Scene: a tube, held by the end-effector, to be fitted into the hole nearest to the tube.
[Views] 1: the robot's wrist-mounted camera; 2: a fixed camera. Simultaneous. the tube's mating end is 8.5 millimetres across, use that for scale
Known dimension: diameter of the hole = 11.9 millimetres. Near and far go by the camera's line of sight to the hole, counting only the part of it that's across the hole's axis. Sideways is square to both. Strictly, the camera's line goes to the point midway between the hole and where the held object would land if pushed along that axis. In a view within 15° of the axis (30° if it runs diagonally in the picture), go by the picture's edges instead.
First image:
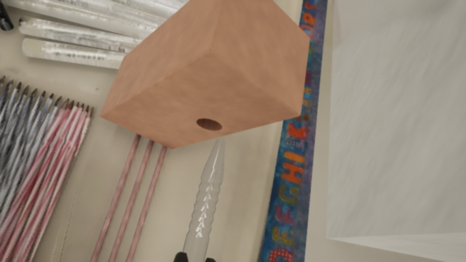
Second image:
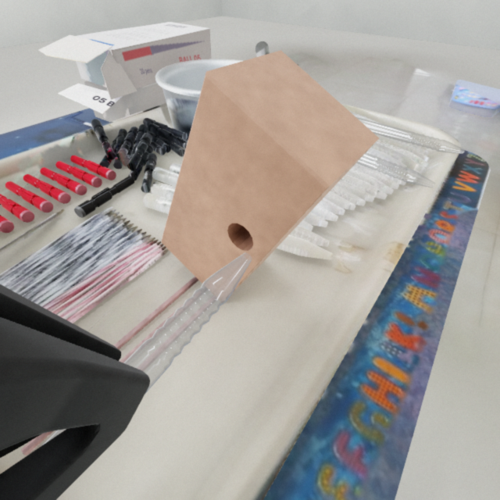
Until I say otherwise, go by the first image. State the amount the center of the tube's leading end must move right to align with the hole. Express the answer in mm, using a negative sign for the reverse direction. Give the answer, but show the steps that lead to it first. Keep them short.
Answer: Leading end at (221, 140), hole at (209, 124)
Gap along the axis ≈ 4.8 mm
Pushed straight in, it lands at (223, 130)
Its miss has a component of 15.0 px right
Scale that way ≈ 2.23 px/mm
Offset = 15.0 / 2.23 = 6.7 mm
=> -6.7
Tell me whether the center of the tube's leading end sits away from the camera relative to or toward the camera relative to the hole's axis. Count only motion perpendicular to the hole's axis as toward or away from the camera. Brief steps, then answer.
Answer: The first image: leading end at (221, 140), hole at (209, 124)
The second image: leading end at (247, 256), hole at (240, 237)
Let g be the gap along the axis, d the offset away from the first image's camera, and s the offset to the right in the first image
s ≈ 6.8 mm
In the first image it looks 5.5 mm out along the axis: 0.92 g + 0.4 d - 0.01 s = 5.5
In the second image it looks 6.9 mm across the axis (down is positive): 0.69 d + 0.72 s = 6.9
Solving: g = 4.8 mm, d = 2.9 mm
=> away
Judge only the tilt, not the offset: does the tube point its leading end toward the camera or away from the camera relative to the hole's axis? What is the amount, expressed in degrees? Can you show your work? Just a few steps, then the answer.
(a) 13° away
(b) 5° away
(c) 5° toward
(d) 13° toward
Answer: If it were straight, the tube would be seen about 69° from end-on
It's seen about 74° from end-on
Its tail end leans 74 - 69 = 5° away from the camera, so its leading end points toward the camera
=> c
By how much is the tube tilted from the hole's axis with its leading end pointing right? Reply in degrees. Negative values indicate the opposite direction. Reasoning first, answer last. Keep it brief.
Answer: Leading end at (221, 140)
30 mm back along its center line: (205, 207)
If it were straight, that would be at (205, 206)
The difference has a component of 0.1 px left
At about 2.42 px/mm, that's 0.1 / 2.42 = 0.0 mm
Its tail end leans asin(0.0 / 30) = 0° that way
=> 0
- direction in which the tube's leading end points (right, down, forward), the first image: [0.21, -0.93, 0.31]
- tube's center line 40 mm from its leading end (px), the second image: (163, 347)
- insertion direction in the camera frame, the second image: [0.59, -0.55, 0.59]
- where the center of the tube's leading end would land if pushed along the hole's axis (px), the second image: (255, 249)
